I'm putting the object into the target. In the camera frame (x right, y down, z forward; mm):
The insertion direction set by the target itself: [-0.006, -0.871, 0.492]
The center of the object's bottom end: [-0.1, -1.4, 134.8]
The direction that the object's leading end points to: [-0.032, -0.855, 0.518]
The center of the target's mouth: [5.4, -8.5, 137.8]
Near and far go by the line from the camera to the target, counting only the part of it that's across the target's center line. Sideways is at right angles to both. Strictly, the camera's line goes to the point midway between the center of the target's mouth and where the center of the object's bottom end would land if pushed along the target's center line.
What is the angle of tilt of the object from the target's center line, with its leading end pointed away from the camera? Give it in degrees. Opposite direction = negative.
2
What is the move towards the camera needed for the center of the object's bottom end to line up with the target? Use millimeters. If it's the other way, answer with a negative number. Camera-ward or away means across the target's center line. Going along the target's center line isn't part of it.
1
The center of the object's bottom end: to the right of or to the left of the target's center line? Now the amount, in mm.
6 mm left
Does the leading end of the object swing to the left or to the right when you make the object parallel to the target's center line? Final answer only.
Right
